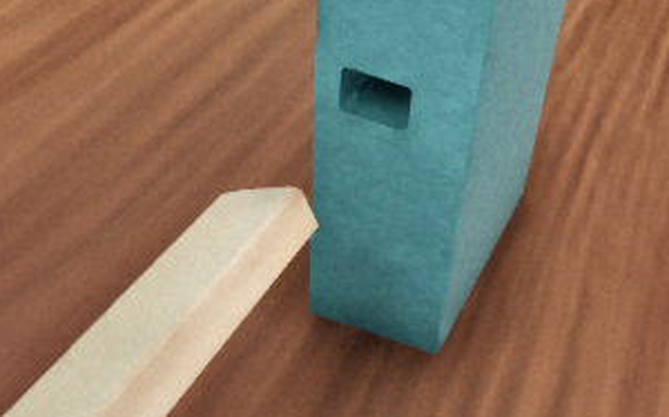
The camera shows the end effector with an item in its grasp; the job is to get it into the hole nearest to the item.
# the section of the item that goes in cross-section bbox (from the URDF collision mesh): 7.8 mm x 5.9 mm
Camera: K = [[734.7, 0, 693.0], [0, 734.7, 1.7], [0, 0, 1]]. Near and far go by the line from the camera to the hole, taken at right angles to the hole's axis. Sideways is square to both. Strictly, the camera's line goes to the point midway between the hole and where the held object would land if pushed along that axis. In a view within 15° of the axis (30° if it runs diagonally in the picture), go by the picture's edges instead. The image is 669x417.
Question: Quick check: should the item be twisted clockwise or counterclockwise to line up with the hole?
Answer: clockwise

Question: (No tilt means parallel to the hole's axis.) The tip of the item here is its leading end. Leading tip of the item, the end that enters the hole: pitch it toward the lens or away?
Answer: Away
